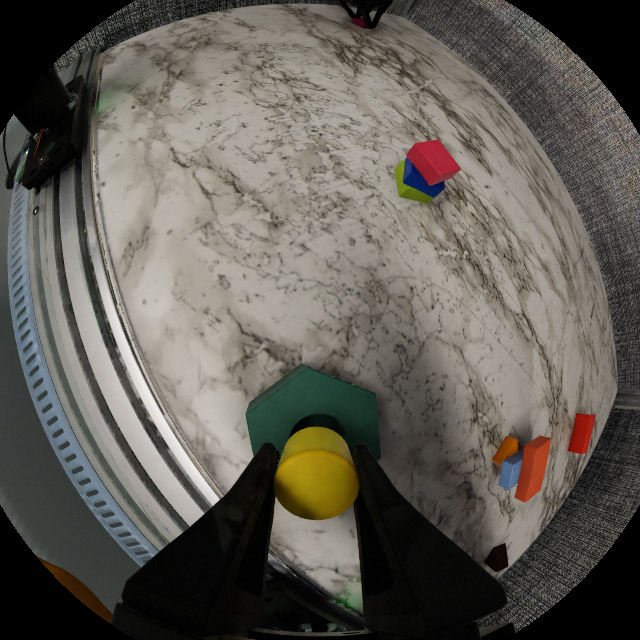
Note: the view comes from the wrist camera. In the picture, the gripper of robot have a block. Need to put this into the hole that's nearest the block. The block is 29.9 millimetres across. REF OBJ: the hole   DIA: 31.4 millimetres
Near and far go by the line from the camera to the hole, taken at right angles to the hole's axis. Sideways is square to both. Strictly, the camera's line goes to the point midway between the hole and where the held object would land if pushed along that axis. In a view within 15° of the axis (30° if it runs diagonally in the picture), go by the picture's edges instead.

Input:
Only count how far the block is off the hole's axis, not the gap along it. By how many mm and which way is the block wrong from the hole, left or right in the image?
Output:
4.3 mm left
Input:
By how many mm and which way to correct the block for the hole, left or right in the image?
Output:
4.3 mm right
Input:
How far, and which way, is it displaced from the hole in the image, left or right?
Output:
4.3 mm left
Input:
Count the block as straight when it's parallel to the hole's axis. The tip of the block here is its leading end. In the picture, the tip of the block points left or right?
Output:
right
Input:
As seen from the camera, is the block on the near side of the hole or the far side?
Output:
near
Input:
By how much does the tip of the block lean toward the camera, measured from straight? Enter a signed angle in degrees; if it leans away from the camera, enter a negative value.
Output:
-6°
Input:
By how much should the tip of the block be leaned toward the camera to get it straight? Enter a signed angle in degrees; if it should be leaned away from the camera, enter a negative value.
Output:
6°
